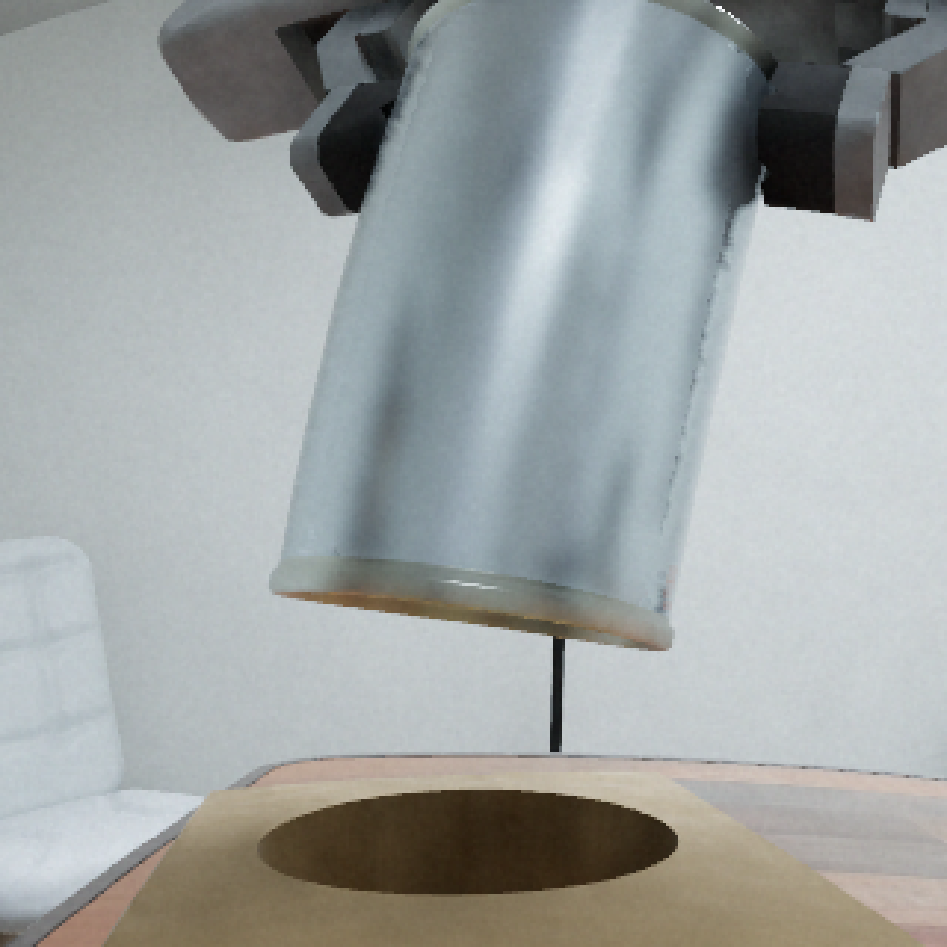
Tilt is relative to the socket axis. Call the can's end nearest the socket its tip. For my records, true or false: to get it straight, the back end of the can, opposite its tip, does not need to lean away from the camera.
True
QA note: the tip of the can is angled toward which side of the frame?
Left
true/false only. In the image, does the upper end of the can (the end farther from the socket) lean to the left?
false
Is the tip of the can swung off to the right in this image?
No.
